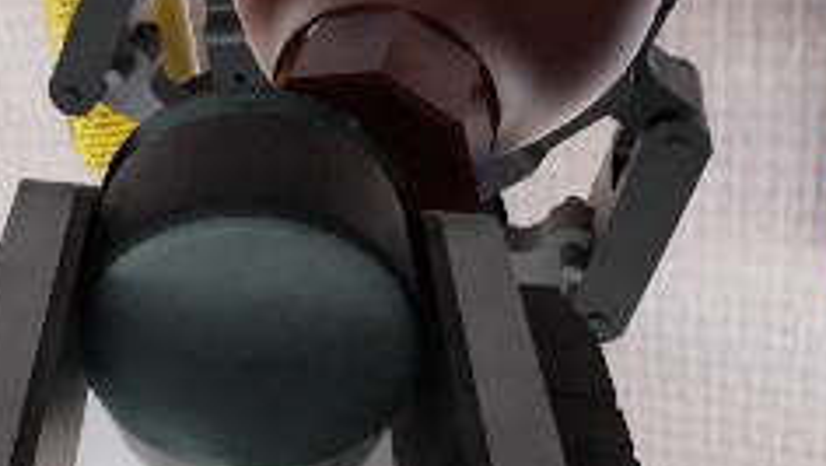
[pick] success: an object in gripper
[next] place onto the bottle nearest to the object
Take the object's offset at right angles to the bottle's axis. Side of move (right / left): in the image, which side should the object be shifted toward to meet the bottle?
Right
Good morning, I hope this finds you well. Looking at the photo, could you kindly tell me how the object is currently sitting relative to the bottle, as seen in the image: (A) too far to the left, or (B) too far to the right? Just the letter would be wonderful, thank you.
A
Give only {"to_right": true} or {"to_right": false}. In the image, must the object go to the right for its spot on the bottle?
{"to_right": true}
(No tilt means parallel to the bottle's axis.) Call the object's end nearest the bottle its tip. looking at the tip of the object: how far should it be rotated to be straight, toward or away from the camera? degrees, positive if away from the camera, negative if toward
-7°
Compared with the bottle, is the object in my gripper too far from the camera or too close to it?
It's too far from the camera.
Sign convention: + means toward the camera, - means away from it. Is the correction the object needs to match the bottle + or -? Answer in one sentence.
The correction is +.
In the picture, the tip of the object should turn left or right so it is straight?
right
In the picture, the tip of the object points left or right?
left
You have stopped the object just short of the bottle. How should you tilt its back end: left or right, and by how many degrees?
Left, 14°
